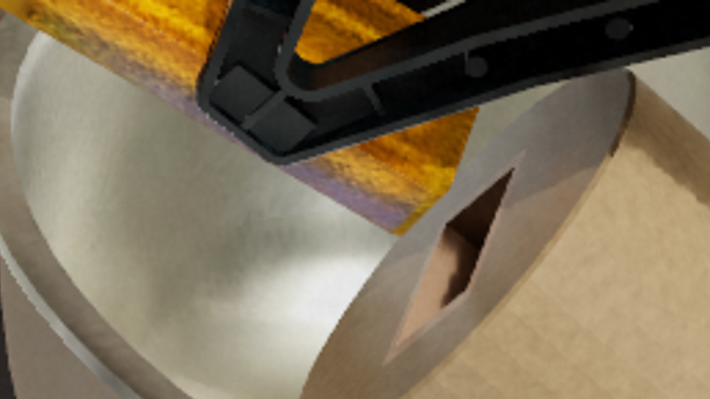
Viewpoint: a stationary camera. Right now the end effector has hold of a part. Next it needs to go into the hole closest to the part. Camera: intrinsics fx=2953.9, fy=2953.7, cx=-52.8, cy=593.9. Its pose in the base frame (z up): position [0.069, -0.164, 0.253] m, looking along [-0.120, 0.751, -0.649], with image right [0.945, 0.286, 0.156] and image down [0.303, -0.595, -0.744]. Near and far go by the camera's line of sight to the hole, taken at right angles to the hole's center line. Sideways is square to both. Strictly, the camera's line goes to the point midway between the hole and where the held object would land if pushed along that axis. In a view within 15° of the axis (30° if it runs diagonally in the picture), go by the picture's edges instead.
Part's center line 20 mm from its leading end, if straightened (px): (333, 51)
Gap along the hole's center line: 7 mm
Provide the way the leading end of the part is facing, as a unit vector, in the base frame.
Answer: [0.95, 0.03, -0.32]
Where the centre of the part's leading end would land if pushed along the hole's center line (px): (499, 193)
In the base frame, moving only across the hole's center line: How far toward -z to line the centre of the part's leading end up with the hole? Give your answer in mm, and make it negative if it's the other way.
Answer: +5
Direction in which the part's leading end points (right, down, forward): [0.86, 0.51, 0.11]
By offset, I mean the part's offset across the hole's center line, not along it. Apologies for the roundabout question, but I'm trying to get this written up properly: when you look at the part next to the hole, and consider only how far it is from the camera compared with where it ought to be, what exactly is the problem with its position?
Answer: It's too far from the camera
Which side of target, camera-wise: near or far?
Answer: Far.
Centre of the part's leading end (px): (454, 155)
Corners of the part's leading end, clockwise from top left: (504, 69), (446, 199), (404, 241), (462, 113)
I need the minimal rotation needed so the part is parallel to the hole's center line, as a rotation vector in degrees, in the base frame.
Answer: [-1, 9, -1]
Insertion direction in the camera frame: [0.77, 0.61, 0.19]
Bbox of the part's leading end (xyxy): [404, 69, 504, 241]
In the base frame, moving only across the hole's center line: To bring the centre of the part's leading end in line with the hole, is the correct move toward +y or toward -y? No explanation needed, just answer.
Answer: -y
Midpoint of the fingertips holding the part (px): (259, 56)
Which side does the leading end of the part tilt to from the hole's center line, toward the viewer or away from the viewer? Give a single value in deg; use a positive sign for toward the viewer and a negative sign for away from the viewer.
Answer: +3
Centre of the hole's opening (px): (455, 255)
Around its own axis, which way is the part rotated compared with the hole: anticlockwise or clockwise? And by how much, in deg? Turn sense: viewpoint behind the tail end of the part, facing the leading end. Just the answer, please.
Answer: 14° clockwise
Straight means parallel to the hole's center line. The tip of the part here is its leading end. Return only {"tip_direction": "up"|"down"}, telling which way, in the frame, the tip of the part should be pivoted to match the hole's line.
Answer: {"tip_direction": "down"}
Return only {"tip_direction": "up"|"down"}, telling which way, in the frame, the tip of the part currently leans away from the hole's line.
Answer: {"tip_direction": "up"}
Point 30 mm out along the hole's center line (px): (273, 99)
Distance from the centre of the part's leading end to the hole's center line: 10 mm
